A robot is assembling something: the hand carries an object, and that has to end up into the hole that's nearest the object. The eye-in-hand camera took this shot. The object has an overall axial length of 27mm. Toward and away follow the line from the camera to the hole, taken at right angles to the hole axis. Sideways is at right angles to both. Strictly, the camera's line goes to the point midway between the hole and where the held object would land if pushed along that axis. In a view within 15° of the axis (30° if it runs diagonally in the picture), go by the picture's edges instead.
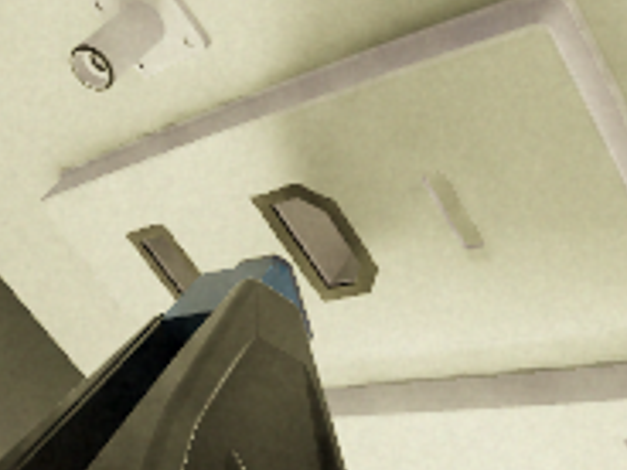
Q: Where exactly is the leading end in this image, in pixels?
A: [279, 304]
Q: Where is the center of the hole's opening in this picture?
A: [320, 243]
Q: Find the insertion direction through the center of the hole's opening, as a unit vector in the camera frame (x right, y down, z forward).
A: [0.49, -0.67, 0.56]
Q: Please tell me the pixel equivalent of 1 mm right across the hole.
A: 6.1
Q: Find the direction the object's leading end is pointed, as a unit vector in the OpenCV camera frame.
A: [0.33, -0.40, 0.85]
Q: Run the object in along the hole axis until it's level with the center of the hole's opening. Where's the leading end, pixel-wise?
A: [322, 244]
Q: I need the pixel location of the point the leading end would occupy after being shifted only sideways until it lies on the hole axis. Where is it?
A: [278, 303]
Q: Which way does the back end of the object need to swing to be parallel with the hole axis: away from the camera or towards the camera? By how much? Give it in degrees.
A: 25 degrees away
